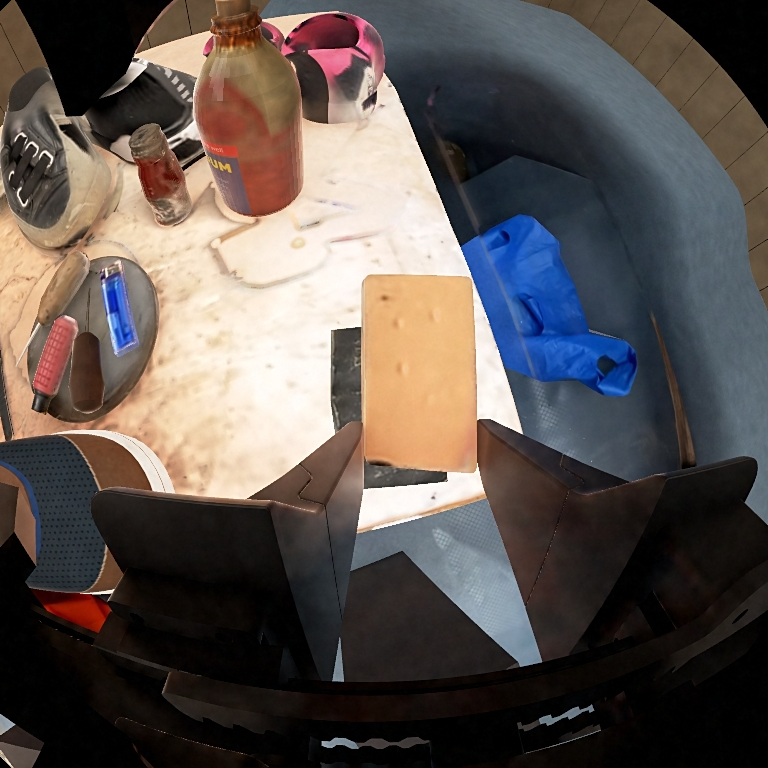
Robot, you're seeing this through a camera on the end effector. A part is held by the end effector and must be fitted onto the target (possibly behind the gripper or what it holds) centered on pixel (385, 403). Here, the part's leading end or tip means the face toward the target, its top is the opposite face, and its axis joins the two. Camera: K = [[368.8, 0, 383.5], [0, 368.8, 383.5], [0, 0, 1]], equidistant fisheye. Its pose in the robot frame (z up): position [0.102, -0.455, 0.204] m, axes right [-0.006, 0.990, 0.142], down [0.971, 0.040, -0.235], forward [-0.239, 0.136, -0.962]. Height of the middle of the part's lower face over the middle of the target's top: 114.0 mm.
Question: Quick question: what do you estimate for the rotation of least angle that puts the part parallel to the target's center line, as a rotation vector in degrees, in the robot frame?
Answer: [-4, -9, 0]
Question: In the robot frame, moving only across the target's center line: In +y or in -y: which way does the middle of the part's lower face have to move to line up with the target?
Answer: +y
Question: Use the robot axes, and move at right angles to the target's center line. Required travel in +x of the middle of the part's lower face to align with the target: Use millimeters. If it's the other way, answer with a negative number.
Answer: -10.1
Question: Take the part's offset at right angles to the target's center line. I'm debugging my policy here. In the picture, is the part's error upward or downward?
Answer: Downward
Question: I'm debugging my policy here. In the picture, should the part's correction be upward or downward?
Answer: Upward
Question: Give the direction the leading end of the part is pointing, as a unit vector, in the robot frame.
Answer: [-0.16, 0.07, -0.98]
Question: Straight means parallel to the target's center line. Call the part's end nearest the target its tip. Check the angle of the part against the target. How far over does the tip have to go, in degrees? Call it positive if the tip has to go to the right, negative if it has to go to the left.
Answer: -4°
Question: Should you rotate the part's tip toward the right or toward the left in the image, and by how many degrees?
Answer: Toward the left, 4°
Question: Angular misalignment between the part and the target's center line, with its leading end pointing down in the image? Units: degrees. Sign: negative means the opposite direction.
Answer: -9
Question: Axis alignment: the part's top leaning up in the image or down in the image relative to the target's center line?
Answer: down
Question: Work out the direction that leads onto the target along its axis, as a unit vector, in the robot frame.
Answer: [0.00, 0.00, -1.00]
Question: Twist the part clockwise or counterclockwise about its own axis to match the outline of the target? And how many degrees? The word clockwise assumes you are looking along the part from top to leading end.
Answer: counterclockwise, 5°
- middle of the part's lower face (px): (413, 368)
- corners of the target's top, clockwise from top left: (324, 326), (425, 320), (449, 480), (340, 495)
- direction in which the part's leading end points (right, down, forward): [-0.07, 0.08, 0.99]
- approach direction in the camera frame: [-0.14, 0.24, 0.96]
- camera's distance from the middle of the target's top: 23.5 cm
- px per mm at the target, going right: 1.6
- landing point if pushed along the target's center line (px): (373, 418)
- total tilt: 10°
